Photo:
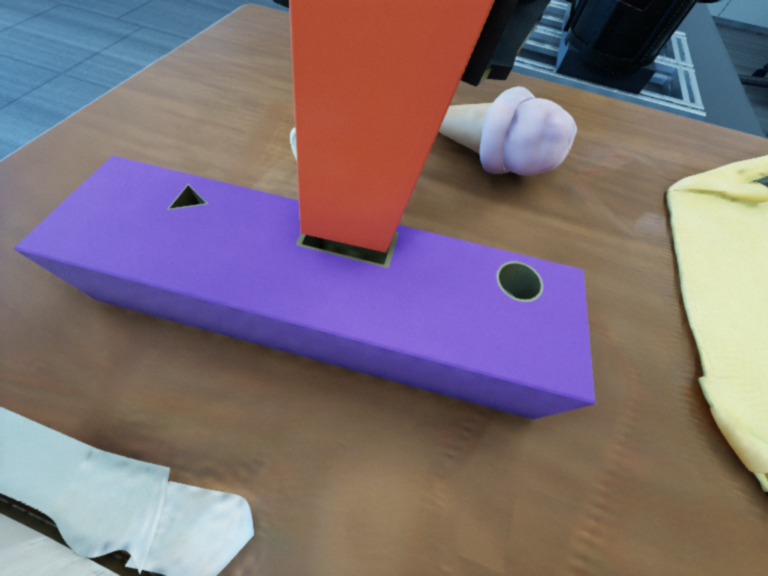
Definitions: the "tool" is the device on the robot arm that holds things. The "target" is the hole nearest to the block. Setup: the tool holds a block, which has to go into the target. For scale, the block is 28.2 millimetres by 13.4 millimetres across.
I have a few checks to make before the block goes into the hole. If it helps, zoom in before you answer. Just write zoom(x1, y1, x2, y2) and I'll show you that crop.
zoom(60, 0, 500, 440)
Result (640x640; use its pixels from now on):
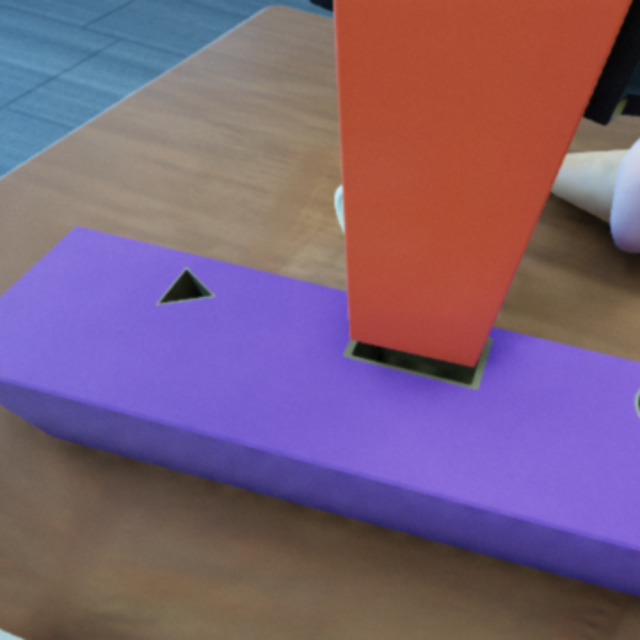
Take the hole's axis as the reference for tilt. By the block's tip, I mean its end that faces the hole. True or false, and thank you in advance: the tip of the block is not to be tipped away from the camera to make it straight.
True
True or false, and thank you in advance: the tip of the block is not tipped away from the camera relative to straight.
False
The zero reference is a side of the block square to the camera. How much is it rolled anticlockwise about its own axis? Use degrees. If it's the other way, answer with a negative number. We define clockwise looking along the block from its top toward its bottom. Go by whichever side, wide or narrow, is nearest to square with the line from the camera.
-1
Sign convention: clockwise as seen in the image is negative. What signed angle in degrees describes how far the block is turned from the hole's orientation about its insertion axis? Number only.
8
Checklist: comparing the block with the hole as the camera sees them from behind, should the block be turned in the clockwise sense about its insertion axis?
Yes
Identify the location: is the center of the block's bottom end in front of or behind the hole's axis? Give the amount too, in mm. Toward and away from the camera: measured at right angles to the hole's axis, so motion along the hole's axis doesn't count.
behind, 0.4 mm
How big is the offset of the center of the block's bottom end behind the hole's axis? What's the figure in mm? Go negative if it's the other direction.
0.4
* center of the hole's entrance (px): (419, 346)
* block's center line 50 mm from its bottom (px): (460, 105)
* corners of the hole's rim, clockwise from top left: (372, 311), (485, 339), (471, 385), (350, 355)
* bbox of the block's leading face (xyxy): [348, 293, 481, 368]
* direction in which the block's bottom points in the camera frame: [-0.21, 0.41, 0.89]
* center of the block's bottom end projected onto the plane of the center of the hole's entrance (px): (419, 345)
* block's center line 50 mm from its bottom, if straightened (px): (407, 79)
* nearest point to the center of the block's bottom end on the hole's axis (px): (419, 331)
